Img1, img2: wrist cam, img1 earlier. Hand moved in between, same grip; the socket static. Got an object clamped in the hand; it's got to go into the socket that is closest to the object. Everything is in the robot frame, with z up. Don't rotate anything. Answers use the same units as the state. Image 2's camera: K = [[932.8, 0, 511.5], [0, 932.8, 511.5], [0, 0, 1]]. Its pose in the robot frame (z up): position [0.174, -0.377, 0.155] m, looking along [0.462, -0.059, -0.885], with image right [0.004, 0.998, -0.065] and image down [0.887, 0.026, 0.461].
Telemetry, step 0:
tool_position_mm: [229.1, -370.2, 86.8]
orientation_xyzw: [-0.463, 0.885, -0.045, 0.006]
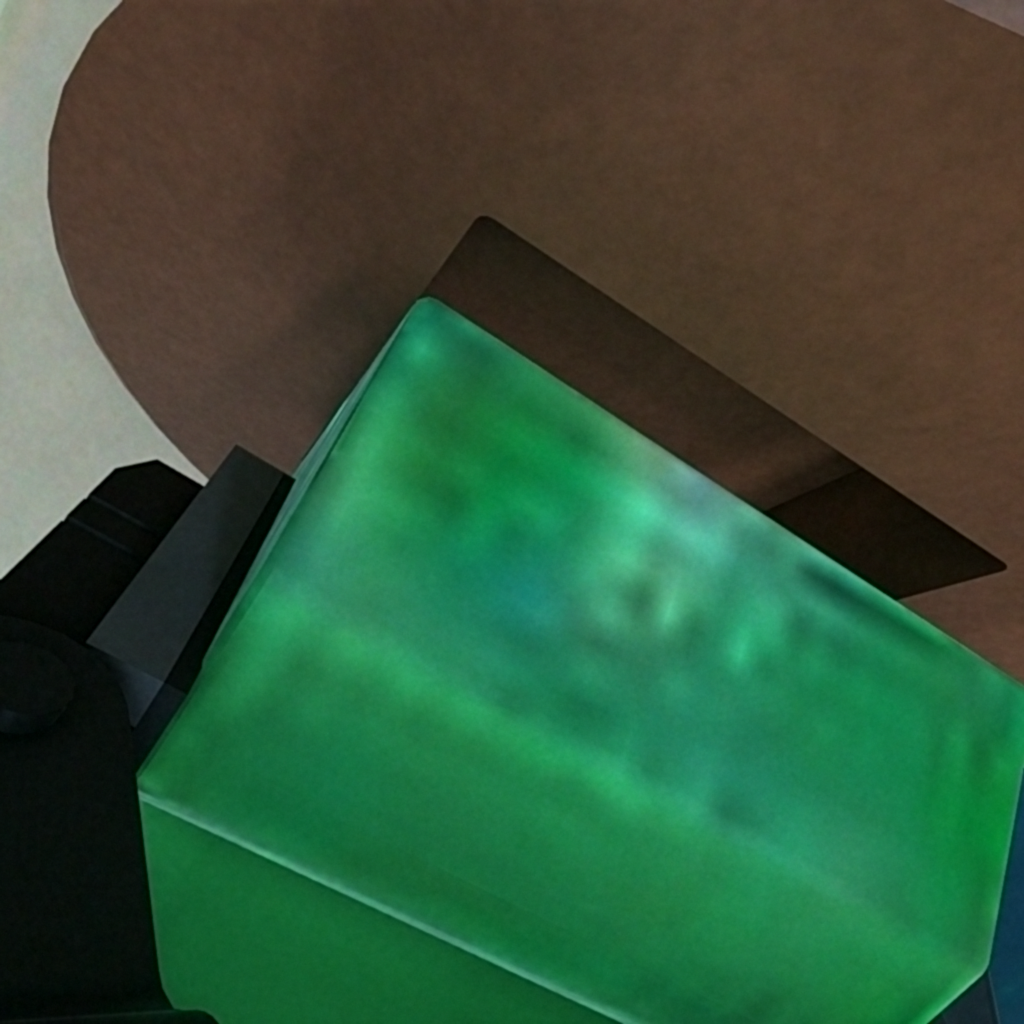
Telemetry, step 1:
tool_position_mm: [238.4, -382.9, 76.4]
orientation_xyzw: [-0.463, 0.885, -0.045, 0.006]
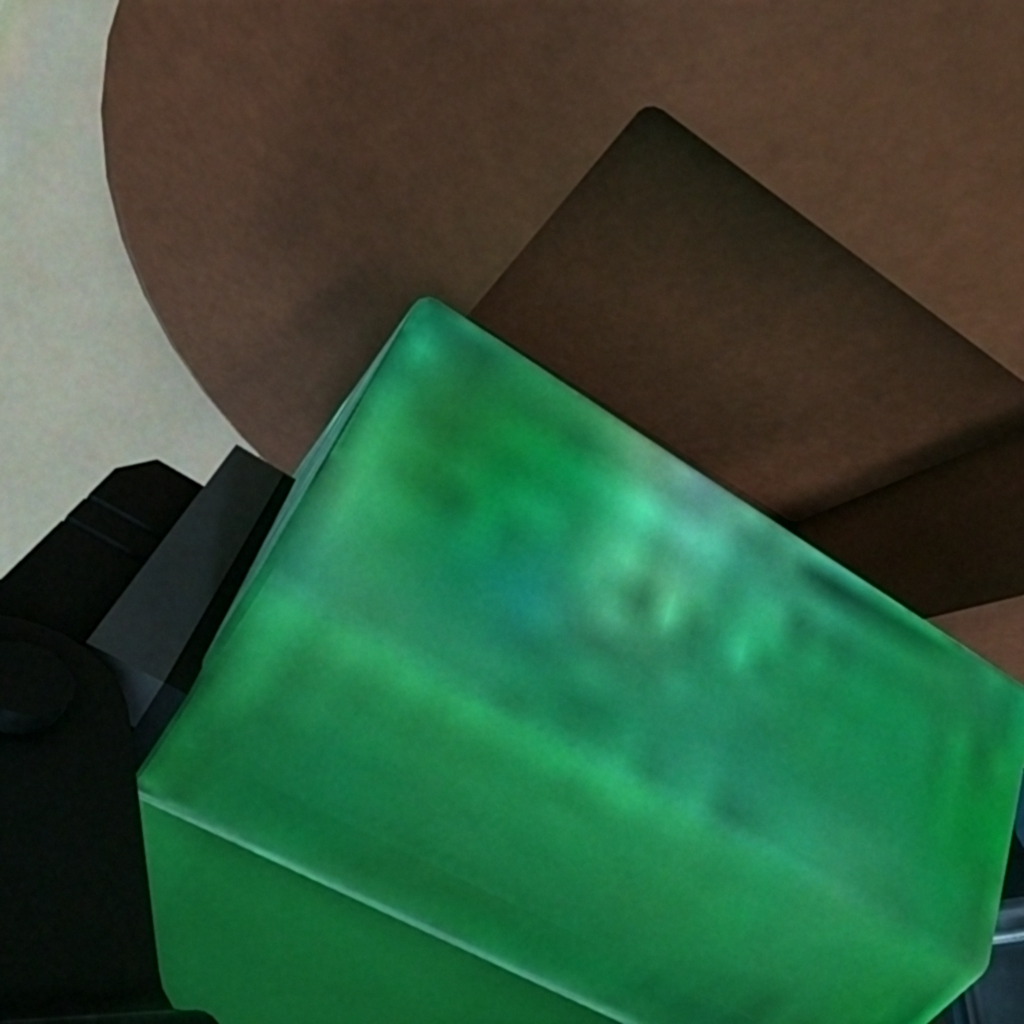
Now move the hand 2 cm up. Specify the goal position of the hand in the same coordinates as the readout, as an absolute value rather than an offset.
[238.4, -382.9, 96.4]
